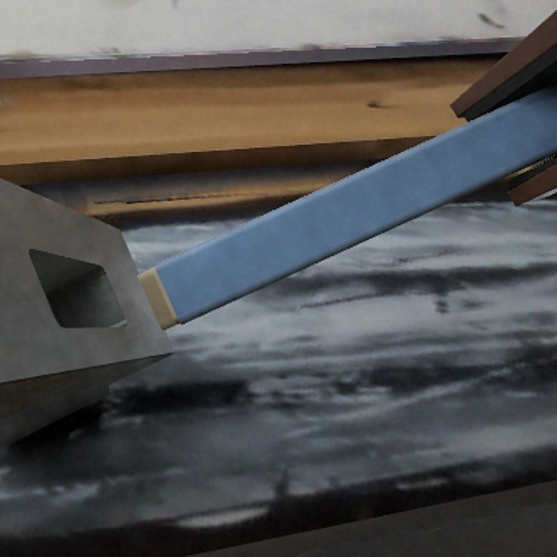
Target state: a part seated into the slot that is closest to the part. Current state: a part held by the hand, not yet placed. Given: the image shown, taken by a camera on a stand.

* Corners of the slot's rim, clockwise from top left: (25, 247), (103, 265), (129, 327), (59, 328)
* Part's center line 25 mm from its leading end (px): (234, 267)
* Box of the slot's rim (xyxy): [25, 247, 129, 328]
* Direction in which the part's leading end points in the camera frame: [-0.91, 0.41, -0.03]
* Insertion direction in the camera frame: [-0.87, 0.45, 0.20]
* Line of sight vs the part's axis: 87°
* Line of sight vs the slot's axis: 69°
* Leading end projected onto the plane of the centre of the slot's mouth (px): (129, 316)
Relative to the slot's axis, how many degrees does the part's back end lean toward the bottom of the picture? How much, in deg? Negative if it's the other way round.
3
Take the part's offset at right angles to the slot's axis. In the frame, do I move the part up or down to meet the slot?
up
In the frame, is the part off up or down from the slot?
down
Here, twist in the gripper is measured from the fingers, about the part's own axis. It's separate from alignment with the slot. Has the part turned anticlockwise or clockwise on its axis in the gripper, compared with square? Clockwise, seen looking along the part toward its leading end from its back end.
Anticlockwise
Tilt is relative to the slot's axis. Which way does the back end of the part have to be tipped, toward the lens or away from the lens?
Toward the lens
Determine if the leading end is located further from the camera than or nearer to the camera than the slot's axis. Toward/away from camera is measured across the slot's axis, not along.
Further
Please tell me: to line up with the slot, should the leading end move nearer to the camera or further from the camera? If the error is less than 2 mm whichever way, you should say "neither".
Nearer
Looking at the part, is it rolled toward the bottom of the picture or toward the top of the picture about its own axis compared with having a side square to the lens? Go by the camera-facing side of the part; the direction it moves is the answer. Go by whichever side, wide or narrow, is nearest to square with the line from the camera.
Up
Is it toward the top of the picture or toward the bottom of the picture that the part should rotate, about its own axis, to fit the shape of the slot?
Up
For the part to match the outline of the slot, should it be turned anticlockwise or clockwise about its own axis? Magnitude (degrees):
7° clockwise
